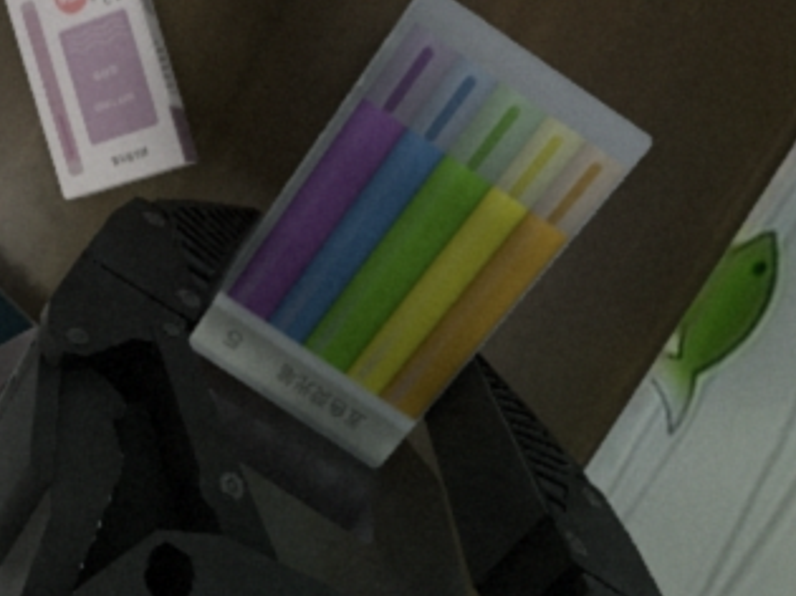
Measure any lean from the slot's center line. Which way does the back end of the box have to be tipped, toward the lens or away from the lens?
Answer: Away from the lens
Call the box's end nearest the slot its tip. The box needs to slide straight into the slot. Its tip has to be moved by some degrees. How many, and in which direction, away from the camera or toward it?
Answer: 3 degrees, toward the camera.
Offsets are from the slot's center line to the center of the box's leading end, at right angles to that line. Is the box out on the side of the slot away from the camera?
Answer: Yes
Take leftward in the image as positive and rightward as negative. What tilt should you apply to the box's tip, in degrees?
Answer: -6°
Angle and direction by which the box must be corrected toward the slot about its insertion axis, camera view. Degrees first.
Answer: 7° clockwise
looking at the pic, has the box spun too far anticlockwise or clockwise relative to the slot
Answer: anticlockwise
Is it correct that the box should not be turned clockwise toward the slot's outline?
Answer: No
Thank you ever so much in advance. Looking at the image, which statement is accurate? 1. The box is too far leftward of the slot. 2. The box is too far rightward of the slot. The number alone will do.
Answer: 2
